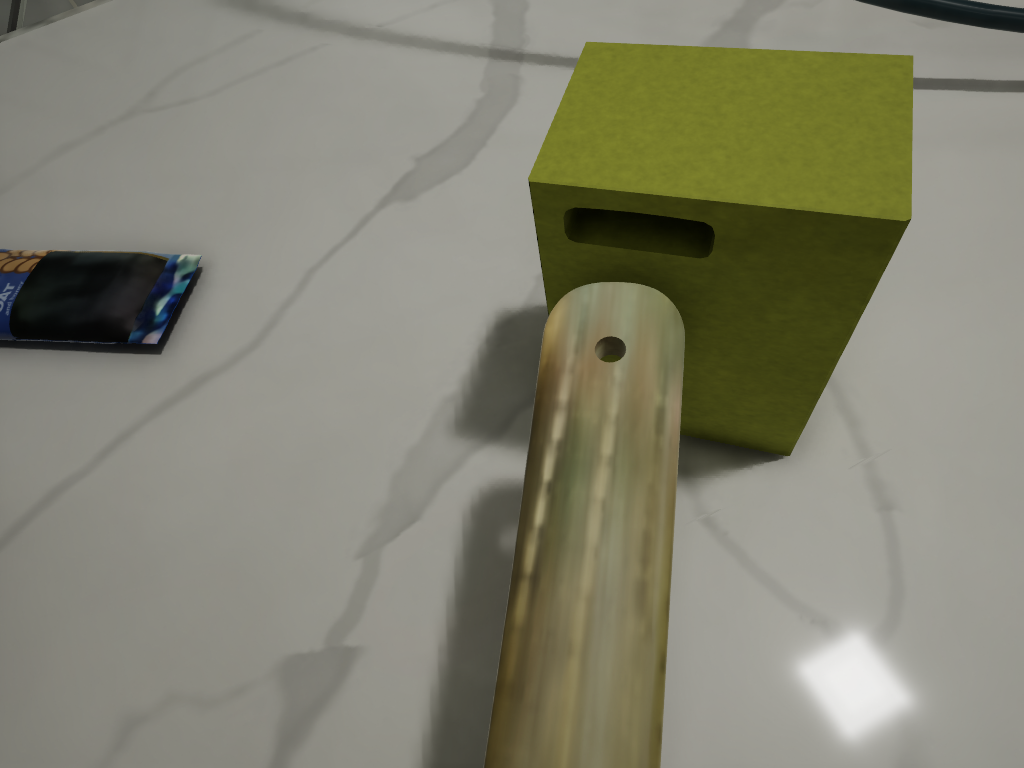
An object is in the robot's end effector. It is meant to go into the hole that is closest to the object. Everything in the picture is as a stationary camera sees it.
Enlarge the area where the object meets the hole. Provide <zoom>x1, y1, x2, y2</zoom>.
<zoom>230, 148, 850, 768</zoom>
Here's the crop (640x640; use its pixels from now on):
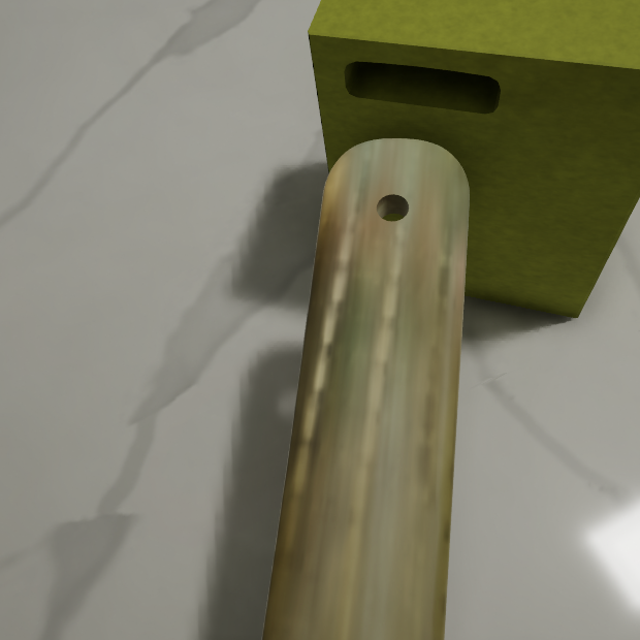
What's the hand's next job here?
Tilt the object's rear end 8° to the left, pivoting on its leading end. Move the object 4.6 mm nearer to the camera. Then slide it straight in.
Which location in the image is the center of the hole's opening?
(419, 86)
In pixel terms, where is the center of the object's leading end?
(400, 144)
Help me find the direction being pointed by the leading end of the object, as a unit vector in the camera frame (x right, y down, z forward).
[0.16, -0.86, 0.49]
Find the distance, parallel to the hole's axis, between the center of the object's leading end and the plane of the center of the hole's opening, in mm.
12.3 mm
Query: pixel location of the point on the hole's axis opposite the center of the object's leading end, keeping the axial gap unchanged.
(406, 130)
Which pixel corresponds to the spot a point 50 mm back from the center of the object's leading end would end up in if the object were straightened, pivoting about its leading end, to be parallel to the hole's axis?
(334, 366)
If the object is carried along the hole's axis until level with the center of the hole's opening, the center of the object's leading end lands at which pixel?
(412, 100)
